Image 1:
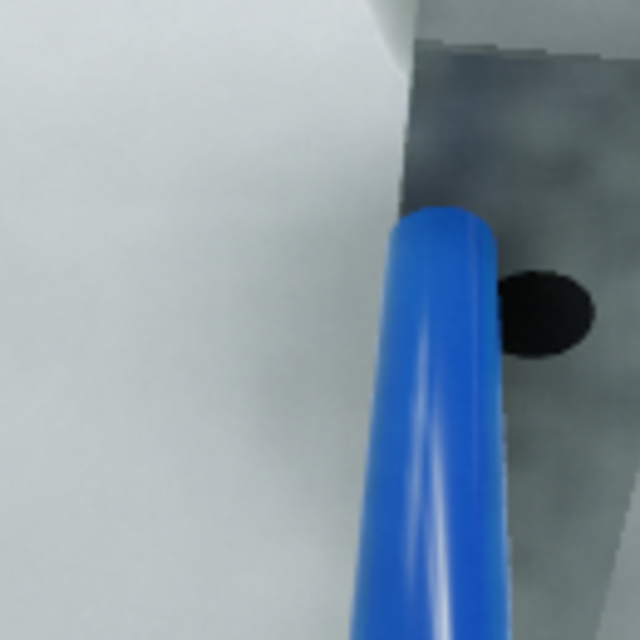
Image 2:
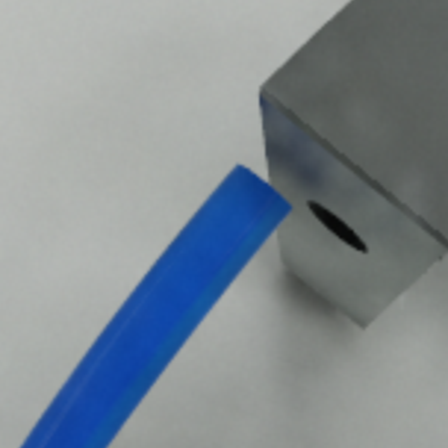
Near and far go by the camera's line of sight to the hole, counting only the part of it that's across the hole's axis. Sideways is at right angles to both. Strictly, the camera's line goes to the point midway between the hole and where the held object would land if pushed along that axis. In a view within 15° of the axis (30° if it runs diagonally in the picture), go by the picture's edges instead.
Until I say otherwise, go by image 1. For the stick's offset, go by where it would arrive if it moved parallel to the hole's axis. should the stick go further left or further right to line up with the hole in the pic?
further right
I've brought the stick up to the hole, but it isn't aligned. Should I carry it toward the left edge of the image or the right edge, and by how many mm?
The right edge, 7.0 mm
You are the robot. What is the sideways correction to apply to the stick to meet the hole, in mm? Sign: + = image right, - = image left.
+7.0 mm
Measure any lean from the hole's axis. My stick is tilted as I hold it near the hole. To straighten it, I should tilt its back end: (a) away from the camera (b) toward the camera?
b
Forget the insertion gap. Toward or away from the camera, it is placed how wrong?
Too much toward the camera
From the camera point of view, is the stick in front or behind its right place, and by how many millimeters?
In front, 9.1 mm
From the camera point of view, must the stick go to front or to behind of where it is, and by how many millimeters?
To behind, 9.1 mm
